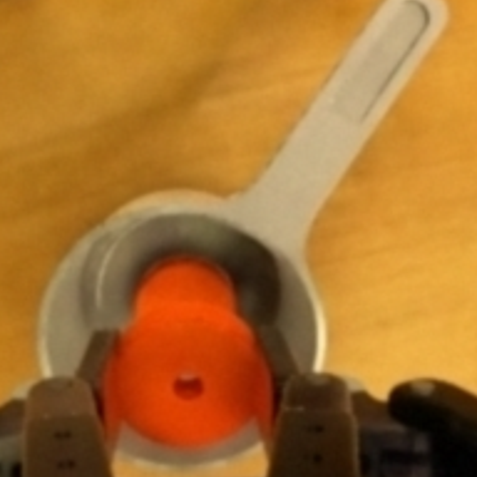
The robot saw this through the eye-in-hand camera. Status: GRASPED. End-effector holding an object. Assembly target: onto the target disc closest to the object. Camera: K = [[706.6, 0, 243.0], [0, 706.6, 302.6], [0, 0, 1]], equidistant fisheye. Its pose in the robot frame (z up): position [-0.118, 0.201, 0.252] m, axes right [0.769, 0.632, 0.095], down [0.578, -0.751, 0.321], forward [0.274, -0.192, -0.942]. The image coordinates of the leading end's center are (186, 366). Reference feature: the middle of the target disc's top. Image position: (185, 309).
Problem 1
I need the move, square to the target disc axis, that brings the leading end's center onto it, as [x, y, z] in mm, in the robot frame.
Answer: [8.3, -9.0, 0.0]

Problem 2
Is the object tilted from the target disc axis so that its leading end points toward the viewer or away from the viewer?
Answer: Toward

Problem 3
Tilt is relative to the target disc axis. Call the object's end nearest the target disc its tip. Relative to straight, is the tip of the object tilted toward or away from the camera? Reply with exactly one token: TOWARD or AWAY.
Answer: TOWARD

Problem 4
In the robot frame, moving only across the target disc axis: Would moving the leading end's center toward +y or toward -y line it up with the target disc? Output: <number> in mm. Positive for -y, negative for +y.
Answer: +9.0

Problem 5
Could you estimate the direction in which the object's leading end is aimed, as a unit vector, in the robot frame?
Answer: [-0.07, 0.09, -0.99]

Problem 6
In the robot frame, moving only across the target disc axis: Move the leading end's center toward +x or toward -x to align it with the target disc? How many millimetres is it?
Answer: +x, 8.3 mm

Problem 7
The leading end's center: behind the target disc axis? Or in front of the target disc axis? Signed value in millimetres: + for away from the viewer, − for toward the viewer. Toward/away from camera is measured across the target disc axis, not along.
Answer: -12.2
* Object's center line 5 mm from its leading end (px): (187, 377)
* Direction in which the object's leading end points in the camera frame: [-0.09, -0.43, 0.90]
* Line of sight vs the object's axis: 30°

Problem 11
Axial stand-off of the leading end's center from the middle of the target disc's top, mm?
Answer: Unclear from this far: probably 57 to 84 mm. A closer look would help.
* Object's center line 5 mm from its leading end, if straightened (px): (187, 374)
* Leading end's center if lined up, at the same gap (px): (191, 410)
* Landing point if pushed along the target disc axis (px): (182, 277)
